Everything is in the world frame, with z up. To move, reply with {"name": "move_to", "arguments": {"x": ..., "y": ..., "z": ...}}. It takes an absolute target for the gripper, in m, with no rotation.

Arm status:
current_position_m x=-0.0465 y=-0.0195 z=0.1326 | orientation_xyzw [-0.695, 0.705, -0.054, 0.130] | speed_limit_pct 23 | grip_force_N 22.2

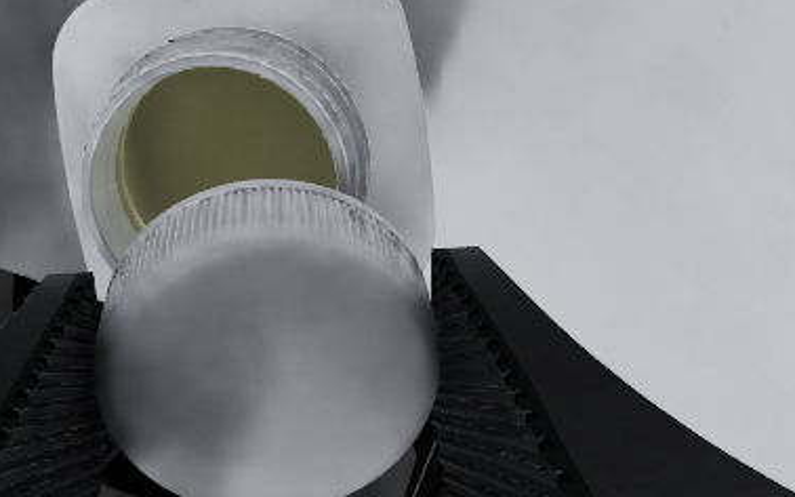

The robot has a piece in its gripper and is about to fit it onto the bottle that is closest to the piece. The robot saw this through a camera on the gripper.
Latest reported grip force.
22.2 N
